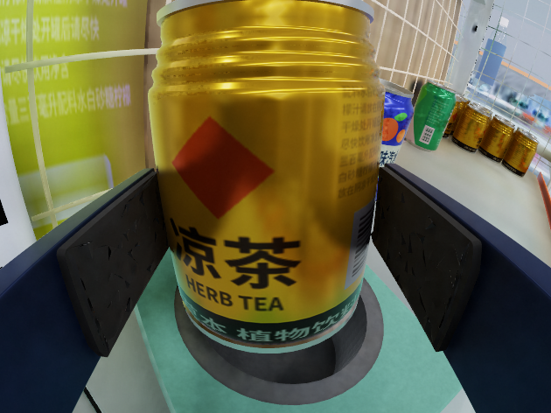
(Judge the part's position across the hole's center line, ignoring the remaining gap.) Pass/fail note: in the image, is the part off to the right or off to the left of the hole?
Off to the left

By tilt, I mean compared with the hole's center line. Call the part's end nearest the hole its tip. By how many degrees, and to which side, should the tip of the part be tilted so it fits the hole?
14° to the left

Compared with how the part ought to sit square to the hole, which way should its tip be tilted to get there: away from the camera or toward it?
Away from the camera
